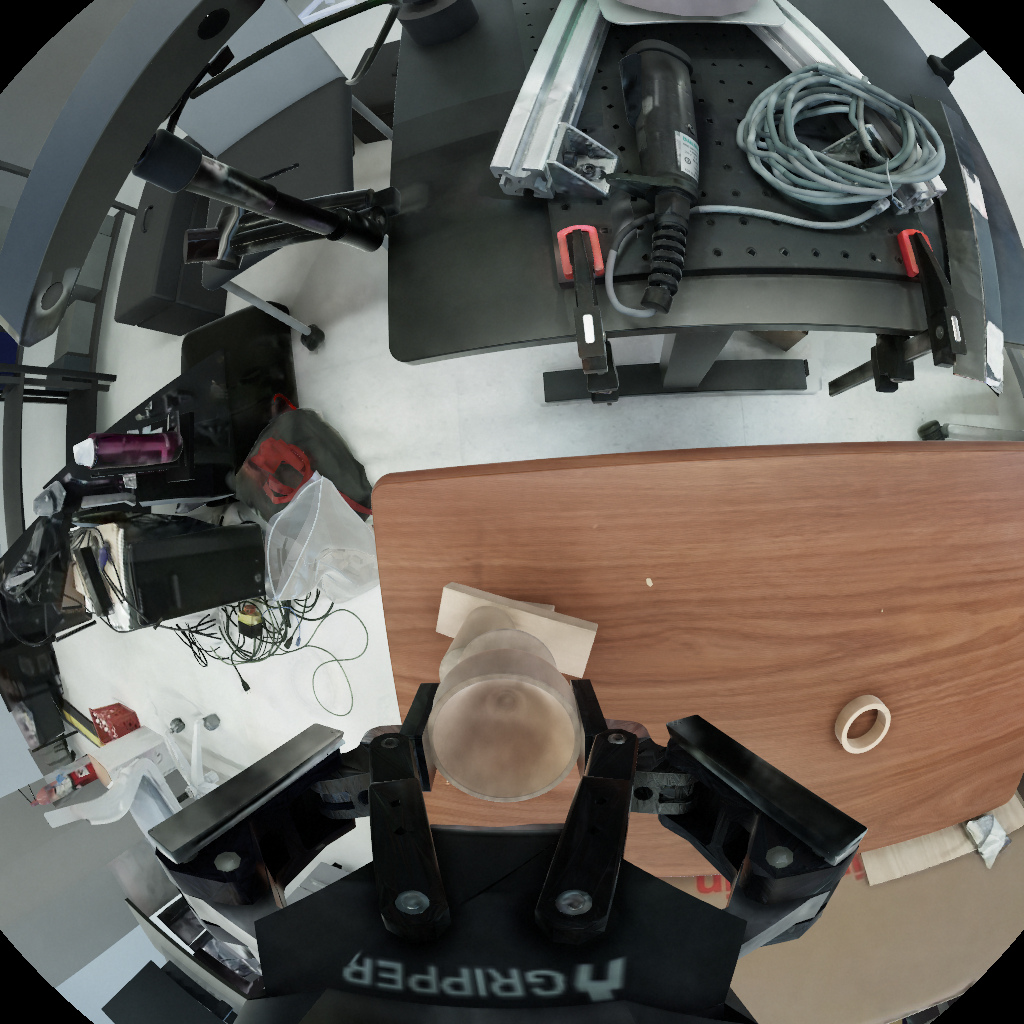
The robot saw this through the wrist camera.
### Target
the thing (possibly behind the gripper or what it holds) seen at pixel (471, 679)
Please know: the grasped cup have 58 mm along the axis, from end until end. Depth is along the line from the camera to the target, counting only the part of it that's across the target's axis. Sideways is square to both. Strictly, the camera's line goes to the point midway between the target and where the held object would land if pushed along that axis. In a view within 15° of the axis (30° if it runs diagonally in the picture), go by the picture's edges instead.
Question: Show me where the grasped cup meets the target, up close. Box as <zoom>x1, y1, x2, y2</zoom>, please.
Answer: <zoom>400, 570, 680, 850</zoom>
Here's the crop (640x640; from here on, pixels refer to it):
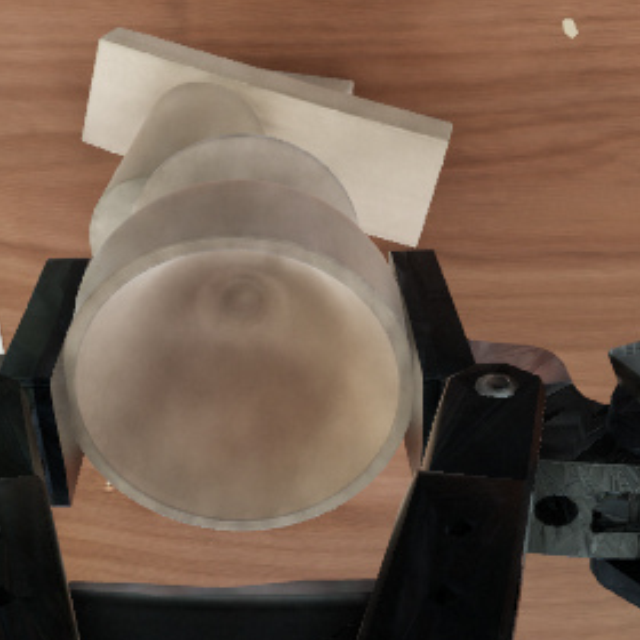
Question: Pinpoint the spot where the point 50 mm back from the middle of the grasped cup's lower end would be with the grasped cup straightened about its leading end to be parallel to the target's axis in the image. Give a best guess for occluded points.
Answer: (146, 382)
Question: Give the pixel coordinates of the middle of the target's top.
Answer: (162, 250)
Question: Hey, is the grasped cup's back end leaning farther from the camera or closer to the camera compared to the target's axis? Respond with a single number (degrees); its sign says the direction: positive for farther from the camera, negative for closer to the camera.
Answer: -12
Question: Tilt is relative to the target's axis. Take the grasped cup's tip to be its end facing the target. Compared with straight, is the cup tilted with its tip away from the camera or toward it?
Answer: It's tilted with its tip away from the camera.
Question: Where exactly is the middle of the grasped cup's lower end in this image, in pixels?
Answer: (244, 238)
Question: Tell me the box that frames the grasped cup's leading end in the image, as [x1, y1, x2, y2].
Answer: [130, 131, 358, 338]
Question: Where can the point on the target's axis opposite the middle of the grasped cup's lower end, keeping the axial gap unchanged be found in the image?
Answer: (152, 262)
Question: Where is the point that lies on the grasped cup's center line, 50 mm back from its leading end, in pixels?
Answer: (237, 368)
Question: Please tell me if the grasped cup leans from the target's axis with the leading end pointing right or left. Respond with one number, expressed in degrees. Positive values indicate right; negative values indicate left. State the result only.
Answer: -10
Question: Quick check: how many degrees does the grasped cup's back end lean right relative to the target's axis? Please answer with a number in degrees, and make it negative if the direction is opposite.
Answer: 10
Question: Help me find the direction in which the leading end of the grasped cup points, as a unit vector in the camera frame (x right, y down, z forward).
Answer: [0.01, -0.02, 1.00]
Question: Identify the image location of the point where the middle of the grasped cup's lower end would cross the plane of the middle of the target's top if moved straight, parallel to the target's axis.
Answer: (252, 226)
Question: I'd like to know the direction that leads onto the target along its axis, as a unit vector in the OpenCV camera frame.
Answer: [0.26, -0.09, 0.96]
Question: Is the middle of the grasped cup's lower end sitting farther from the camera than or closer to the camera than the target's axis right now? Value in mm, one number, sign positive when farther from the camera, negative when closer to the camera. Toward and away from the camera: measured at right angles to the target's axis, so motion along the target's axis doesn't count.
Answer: -16
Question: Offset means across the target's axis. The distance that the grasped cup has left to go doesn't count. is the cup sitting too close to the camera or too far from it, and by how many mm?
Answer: too close to the camera, 16 mm
